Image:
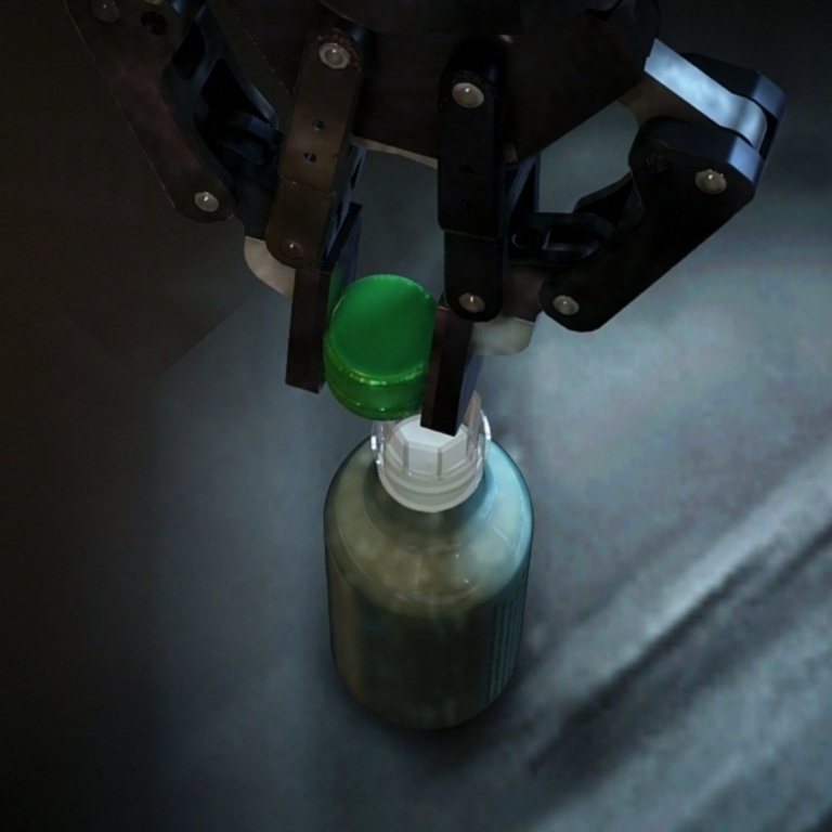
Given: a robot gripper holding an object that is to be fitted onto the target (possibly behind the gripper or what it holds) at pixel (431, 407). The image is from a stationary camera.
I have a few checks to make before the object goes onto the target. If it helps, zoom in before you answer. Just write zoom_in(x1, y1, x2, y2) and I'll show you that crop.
zoom_in(200, 220, 530, 550)
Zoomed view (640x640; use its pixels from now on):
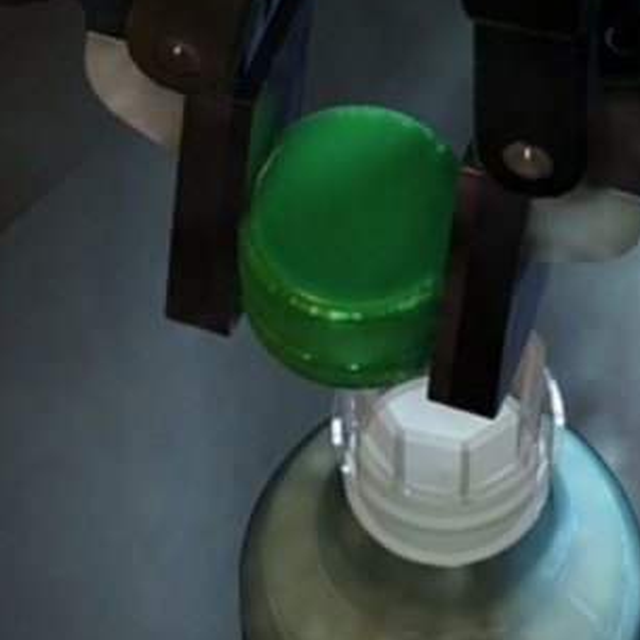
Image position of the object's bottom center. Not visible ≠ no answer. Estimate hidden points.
(357, 282)
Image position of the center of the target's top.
(449, 362)
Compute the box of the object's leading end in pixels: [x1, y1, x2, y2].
[239, 174, 475, 391]
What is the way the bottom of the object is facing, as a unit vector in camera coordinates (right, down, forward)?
[0.00, 0.37, 0.93]
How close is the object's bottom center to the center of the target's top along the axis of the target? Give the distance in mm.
6.9 mm
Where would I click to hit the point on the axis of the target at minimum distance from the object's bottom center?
(449, 338)
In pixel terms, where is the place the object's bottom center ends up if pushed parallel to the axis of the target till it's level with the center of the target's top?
(357, 307)
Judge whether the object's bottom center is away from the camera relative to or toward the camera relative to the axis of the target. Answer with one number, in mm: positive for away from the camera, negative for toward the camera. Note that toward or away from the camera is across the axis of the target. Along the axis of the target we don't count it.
6.4
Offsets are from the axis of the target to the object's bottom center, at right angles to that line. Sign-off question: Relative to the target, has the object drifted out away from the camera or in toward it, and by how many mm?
Out away from the camera, 6.4 mm
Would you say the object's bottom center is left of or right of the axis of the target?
Left
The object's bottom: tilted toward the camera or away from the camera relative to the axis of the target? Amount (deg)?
0 degrees
